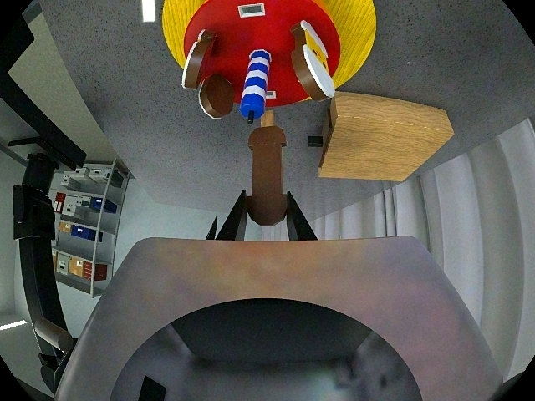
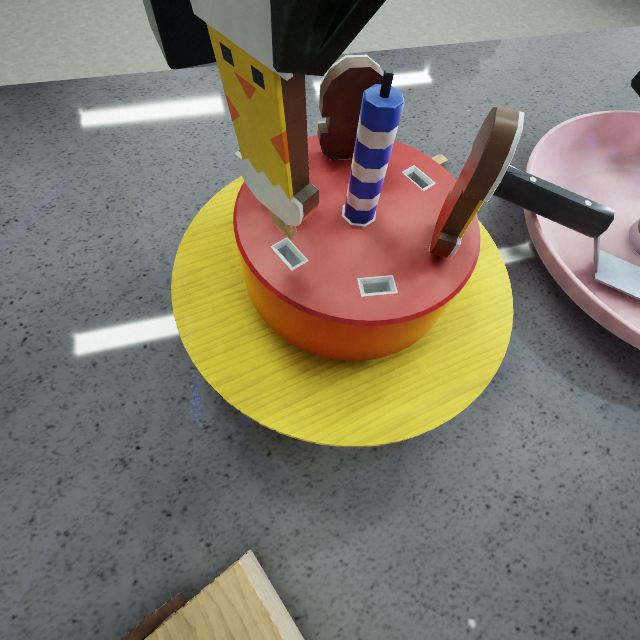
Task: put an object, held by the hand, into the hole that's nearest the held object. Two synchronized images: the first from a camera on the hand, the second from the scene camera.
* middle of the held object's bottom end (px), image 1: (267, 110)
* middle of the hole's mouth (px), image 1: (266, 94)
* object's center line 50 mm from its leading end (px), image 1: (267, 174)
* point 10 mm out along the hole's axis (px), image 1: (265, 104)
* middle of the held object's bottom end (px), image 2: (285, 233)
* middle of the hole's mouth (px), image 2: (289, 253)
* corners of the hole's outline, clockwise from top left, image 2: (274, 247), (286, 240), (304, 260), (292, 267)
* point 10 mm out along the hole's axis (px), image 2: (289, 236)
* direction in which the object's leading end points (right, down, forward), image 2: [0.00, 0.35, 0.94]
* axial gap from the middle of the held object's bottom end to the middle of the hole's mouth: 15 mm
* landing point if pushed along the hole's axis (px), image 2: (286, 259)
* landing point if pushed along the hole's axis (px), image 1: (268, 97)

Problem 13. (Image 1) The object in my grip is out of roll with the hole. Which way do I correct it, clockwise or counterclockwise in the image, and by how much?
Clockwise, by 7°.

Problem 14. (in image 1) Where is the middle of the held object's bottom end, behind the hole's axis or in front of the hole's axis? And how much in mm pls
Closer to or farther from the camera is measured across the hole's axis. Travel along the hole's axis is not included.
behind, 2 mm

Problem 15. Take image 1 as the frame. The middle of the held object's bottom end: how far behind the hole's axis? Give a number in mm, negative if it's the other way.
2

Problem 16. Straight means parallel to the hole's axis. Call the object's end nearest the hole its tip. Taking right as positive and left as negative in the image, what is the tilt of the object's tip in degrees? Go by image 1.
-4°

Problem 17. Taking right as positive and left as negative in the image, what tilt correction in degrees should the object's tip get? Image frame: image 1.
4°

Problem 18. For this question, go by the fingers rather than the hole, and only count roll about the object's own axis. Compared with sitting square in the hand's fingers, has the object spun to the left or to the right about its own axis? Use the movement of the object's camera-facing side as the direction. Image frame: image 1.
left

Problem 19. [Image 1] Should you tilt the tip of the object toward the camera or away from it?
away

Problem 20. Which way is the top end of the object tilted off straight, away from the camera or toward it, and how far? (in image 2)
Toward the camera, 6 degrees

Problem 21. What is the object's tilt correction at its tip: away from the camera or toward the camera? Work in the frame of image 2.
The tip needs 6° toward the camera.

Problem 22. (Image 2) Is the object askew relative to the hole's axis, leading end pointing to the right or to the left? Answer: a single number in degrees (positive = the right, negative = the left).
4

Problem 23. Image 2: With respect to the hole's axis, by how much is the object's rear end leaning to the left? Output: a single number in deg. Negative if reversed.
4
